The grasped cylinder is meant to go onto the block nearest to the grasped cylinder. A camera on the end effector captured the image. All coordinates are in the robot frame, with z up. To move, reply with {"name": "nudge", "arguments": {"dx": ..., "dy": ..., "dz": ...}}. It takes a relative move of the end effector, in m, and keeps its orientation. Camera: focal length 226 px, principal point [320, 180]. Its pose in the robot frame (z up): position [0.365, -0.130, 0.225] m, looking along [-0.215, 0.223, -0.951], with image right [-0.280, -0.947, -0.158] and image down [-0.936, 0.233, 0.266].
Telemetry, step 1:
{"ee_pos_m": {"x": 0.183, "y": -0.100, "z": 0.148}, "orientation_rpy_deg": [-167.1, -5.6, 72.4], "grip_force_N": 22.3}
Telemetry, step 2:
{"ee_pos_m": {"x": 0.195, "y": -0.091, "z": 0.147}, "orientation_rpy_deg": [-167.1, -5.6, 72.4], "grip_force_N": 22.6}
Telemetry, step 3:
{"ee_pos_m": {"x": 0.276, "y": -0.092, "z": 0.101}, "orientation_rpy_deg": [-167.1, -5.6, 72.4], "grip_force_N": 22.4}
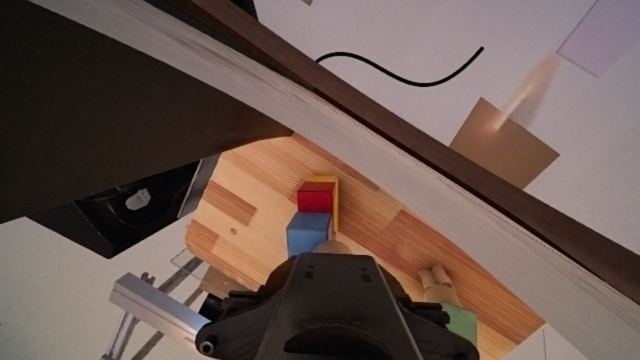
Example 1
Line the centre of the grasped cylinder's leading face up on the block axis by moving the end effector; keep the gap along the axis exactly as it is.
{"name": "nudge", "arguments": {"dx": 0.011, "dy": 0.016, "dz": 0.000}}
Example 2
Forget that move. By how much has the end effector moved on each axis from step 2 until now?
{"x": 0.081, "y": -0.001, "z": -0.046}
